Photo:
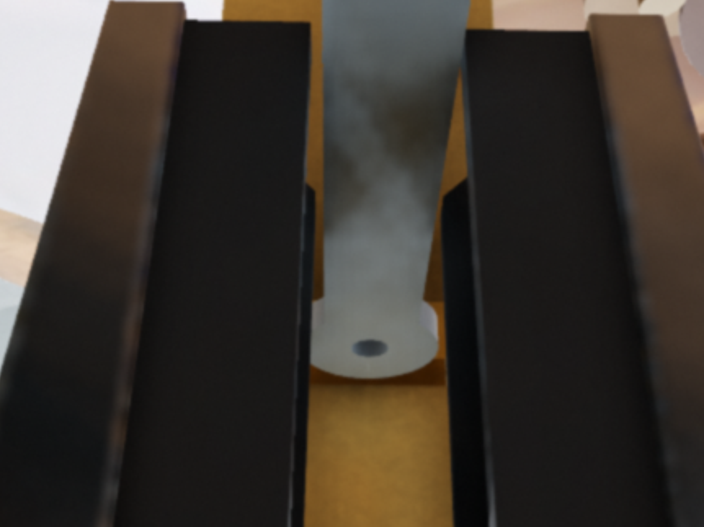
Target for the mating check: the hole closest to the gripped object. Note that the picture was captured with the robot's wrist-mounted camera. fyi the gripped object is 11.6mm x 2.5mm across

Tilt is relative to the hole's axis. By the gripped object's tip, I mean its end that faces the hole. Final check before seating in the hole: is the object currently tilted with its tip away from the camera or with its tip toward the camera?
It is tilted with its tip 8° toward the camera.
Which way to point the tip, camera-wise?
Away from the camera.
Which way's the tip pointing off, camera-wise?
Toward the camera.
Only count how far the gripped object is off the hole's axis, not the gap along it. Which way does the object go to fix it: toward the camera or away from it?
Away from the camera, 2.9 mm.
